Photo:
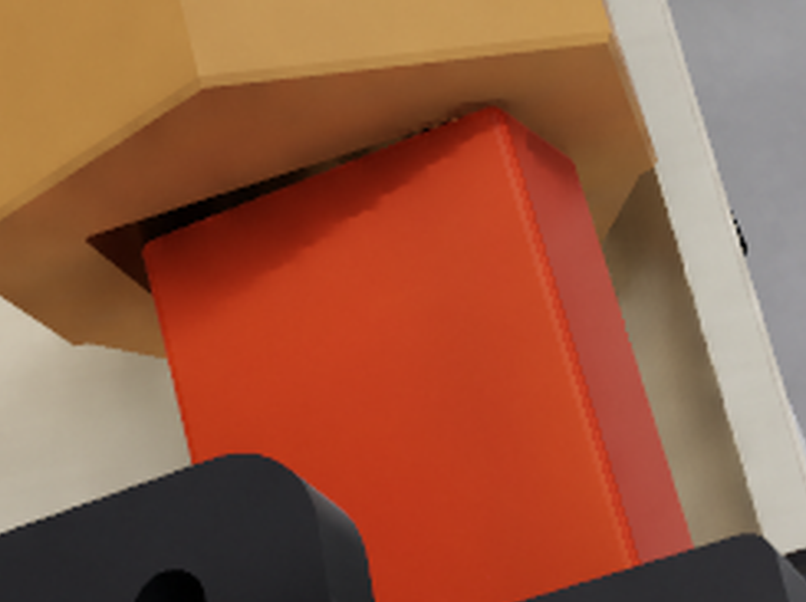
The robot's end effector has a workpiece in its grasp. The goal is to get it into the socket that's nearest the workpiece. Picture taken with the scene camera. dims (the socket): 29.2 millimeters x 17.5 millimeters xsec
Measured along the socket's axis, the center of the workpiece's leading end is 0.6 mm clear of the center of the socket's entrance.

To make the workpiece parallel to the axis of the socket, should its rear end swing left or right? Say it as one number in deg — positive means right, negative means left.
0
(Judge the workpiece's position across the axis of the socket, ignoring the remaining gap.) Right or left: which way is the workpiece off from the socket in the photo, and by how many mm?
Right, 3.3 mm
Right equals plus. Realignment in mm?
-3.3 mm
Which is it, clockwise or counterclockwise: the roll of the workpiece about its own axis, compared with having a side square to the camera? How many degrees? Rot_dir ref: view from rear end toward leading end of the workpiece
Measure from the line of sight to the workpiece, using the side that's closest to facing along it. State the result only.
19 degrees counterclockwise
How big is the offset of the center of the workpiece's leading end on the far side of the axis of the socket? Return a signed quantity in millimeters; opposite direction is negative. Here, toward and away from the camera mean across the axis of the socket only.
-1.7
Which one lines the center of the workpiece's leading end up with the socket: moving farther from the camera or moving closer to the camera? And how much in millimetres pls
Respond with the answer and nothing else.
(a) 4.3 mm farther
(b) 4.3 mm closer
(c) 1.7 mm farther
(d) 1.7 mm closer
c
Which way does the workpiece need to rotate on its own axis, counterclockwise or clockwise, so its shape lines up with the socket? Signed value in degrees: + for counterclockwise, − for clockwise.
-11
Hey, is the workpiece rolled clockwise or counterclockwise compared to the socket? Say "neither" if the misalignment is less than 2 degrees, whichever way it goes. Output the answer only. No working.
counterclockwise
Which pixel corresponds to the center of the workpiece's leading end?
(356, 198)
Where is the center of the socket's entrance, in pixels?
(311, 211)
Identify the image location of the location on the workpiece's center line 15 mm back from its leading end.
(411, 399)
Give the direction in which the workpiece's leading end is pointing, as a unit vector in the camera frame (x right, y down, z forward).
[-0.20, -0.91, 0.36]
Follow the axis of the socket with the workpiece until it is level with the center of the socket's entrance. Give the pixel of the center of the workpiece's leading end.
(354, 191)
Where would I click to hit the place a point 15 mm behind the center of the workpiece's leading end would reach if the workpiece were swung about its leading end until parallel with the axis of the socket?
(410, 399)
